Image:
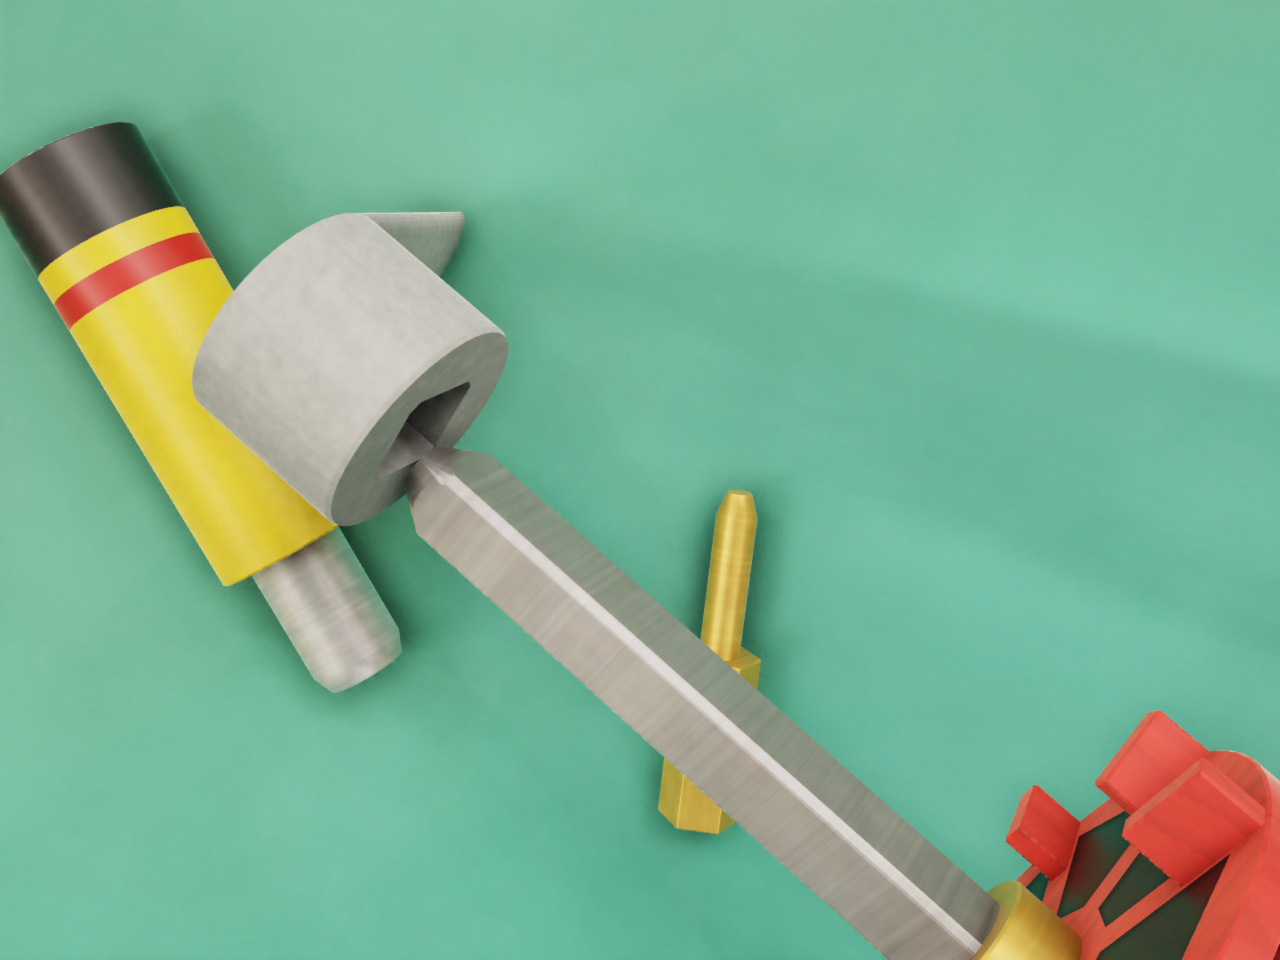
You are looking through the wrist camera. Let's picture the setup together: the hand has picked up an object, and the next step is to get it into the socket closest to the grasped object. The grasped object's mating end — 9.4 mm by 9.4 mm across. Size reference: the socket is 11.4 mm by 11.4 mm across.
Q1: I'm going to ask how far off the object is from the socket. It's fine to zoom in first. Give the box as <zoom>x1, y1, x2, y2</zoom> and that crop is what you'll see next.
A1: <zoom>310, 300, 640, 630</zoom>
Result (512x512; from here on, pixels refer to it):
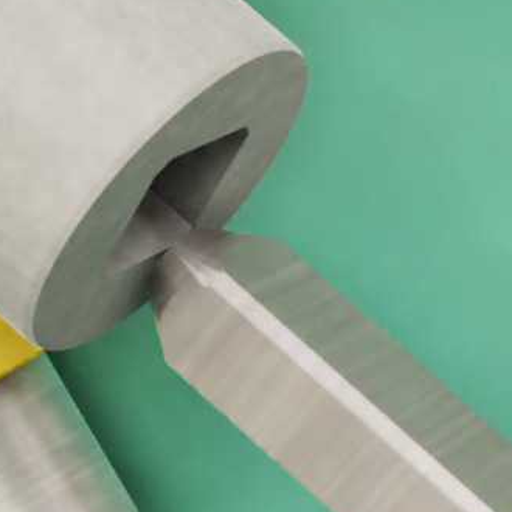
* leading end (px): (175, 258)
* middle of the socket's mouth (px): (175, 203)
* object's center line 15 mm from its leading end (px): (328, 394)
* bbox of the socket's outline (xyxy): [91, 121, 256, 286]
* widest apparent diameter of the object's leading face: 110 px
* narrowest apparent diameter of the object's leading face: 30 px
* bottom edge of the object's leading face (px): (138, 299)
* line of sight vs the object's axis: 74°
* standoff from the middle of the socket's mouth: 0.0005 m
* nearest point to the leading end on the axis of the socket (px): (180, 207)
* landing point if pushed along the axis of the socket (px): (171, 254)
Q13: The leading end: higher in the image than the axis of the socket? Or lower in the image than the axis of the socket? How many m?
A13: 0.0029 m lower
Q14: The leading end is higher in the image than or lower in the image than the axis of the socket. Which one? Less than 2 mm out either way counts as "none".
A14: lower
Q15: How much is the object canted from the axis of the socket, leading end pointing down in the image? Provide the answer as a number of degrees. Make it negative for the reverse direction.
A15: 0
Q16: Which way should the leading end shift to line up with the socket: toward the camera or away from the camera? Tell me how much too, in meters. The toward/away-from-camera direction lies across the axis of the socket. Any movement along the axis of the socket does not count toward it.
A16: 0.0077 m toward
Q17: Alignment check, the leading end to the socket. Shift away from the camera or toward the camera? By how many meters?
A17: 0.0077 m toward
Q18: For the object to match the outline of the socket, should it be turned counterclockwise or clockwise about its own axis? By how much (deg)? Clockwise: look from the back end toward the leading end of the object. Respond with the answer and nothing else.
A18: 1° clockwise
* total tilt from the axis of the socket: 0°
